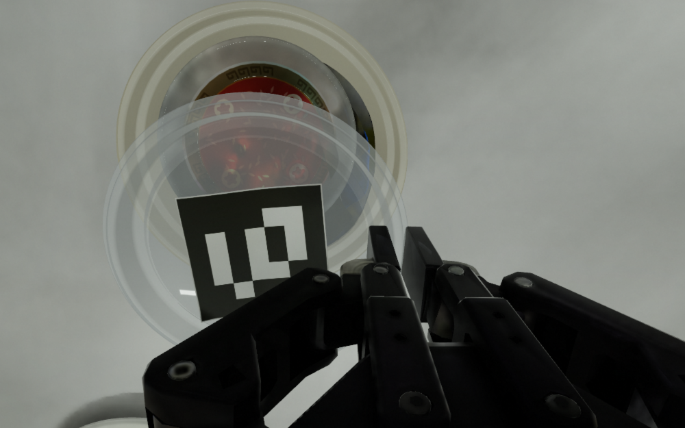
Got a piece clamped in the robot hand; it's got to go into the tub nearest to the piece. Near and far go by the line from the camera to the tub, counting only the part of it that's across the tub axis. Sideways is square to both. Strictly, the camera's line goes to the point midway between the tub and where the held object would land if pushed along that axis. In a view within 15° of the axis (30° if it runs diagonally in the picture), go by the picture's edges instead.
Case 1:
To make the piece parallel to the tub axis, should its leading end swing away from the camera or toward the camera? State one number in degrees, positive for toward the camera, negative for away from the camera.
-1.3
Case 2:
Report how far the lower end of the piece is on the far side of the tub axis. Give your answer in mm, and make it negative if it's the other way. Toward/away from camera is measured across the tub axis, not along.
31.4
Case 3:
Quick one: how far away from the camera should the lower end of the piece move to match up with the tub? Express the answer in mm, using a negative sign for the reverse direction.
-31.4
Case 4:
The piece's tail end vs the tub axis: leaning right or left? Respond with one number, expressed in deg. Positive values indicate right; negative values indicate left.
0.7
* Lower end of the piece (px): x=261, y=242
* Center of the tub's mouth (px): x=264, y=161
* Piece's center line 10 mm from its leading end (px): x=257, y=252
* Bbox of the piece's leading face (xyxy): [132, 115, 384, 344]
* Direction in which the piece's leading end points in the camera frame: [-0.04, -0.36, 0.93]
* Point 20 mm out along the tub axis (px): x=257, y=173
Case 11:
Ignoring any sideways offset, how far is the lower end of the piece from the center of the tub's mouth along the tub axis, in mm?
Can't tell exactly from nearly end-on: probably 0 to 14 mm. A side view would help.
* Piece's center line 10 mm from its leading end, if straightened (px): x=257, y=251
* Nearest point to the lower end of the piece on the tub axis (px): x=263, y=163
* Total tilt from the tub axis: 1.5°
